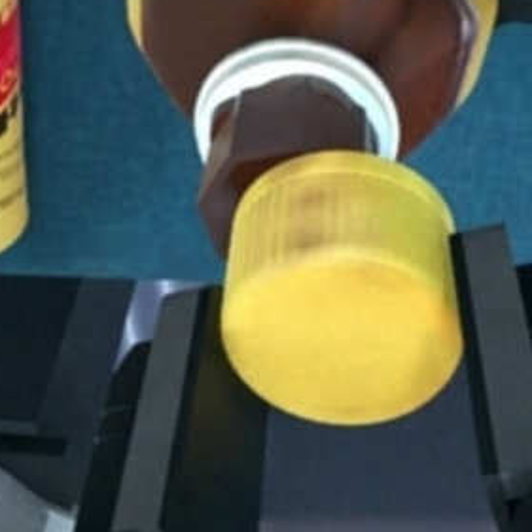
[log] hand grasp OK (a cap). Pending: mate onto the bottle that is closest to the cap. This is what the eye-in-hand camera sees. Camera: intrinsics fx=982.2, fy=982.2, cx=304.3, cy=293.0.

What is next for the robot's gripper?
Move the cap 7 mm left and 2 mm to the near side. Then slide it straight on.
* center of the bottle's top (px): [288, 217]
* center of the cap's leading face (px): [341, 244]
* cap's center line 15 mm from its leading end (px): [339, 324]
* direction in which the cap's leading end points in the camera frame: [0.04, -0.68, 0.74]
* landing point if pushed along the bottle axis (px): [341, 229]
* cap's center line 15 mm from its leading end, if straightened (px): [339, 323]
